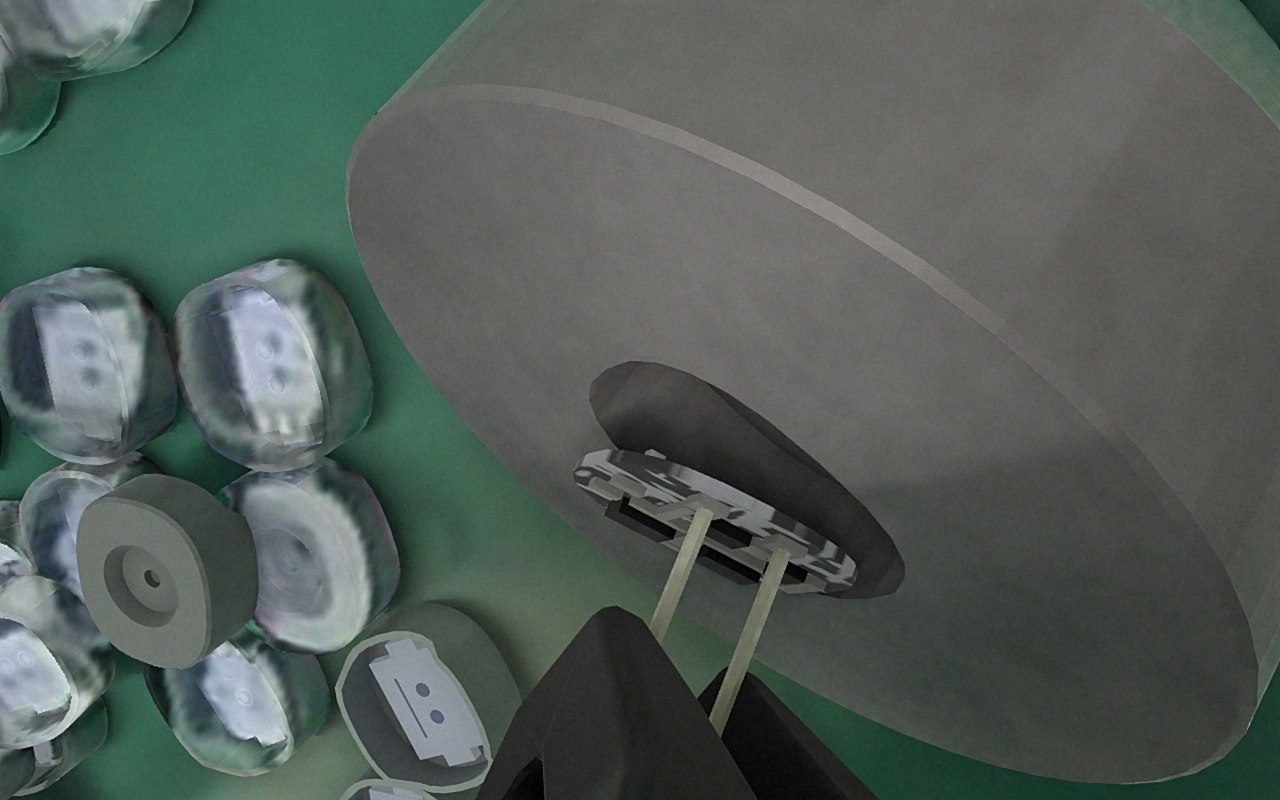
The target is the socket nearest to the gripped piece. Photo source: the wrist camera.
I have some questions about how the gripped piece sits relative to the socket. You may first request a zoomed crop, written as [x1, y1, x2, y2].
[480, 230, 1050, 800]
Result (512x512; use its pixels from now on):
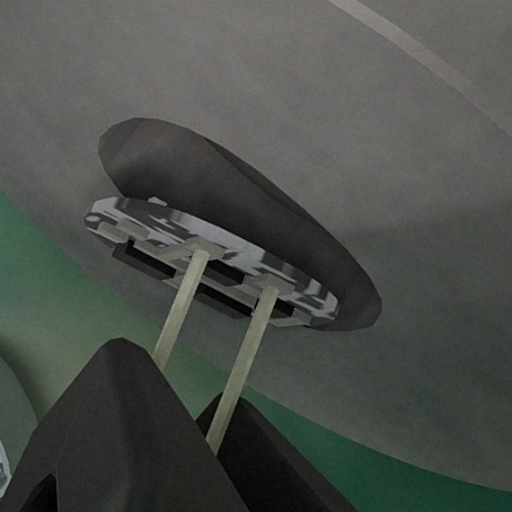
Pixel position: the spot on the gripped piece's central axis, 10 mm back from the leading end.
(177, 341)
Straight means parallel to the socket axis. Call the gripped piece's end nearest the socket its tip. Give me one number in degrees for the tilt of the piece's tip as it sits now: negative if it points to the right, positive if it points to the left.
+12.4°
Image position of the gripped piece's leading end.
(216, 247)
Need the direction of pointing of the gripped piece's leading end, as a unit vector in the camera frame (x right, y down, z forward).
[0.38, -0.87, 0.31]
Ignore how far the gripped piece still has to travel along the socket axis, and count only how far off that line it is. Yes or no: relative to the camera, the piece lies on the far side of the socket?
Yes
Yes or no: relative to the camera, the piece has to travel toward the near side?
Yes
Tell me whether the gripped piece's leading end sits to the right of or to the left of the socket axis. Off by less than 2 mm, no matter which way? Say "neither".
neither
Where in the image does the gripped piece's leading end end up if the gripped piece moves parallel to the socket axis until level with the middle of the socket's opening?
(225, 233)
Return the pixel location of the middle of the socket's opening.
(233, 230)
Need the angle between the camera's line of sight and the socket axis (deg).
68.3°
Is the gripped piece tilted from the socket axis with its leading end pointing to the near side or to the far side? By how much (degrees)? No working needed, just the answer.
Near side, 5.0°
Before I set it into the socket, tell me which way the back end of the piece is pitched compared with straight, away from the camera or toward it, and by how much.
Away from the camera by 5.0°
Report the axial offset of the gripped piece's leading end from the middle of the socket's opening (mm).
1.8 mm
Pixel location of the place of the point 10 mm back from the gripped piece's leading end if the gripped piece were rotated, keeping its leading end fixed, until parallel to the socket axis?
(159, 328)
